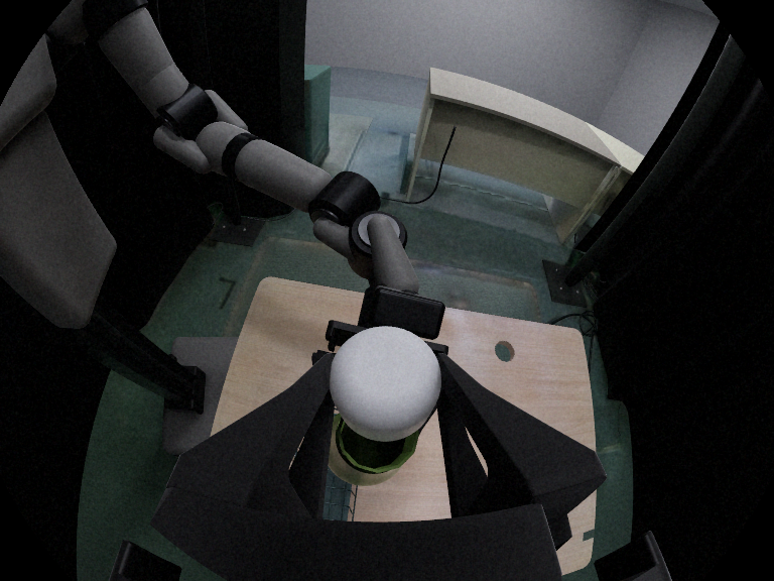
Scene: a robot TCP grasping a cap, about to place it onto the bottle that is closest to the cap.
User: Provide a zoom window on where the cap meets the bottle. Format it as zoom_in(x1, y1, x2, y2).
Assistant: zoom_in(230, 270, 490, 530)
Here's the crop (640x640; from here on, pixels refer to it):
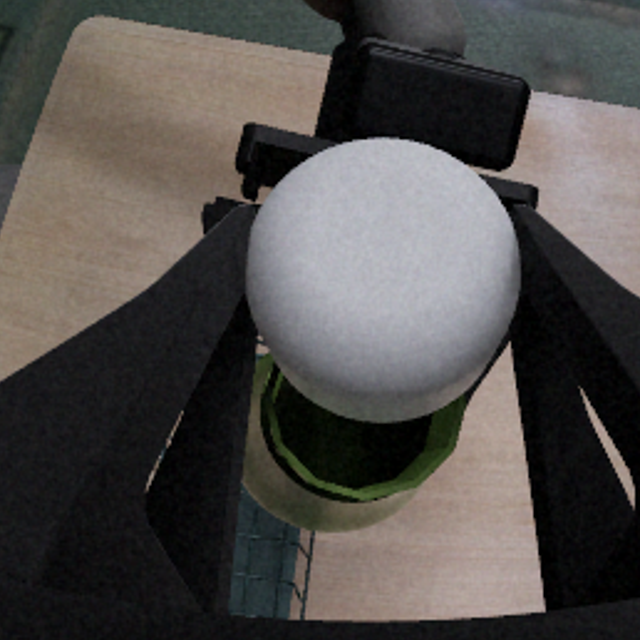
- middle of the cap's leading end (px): (381, 304)
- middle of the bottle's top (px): (366, 400)
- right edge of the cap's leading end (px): (501, 301)
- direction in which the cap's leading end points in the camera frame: [-0.02, 0.61, 0.79]
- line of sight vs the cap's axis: 18 degrees
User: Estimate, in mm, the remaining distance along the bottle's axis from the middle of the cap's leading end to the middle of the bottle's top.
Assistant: Can't tell exactly when looking along the axis: roughly 3 to 17 mm. A look from the side would settle it.
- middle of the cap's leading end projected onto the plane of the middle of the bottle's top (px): (375, 314)
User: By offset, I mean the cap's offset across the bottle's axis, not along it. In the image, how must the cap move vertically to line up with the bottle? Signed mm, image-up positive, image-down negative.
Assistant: -17 mm
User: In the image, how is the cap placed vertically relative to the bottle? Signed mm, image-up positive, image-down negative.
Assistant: +17 mm
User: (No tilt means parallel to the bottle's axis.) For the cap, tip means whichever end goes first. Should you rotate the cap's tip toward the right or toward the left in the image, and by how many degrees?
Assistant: Toward the left, 7°
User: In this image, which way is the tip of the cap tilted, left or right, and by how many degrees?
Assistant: Right, 7 degrees
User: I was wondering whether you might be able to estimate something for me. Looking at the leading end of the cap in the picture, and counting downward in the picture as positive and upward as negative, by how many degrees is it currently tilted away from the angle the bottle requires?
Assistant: +5°
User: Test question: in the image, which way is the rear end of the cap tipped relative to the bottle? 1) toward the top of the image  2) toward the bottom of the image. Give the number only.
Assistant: 1
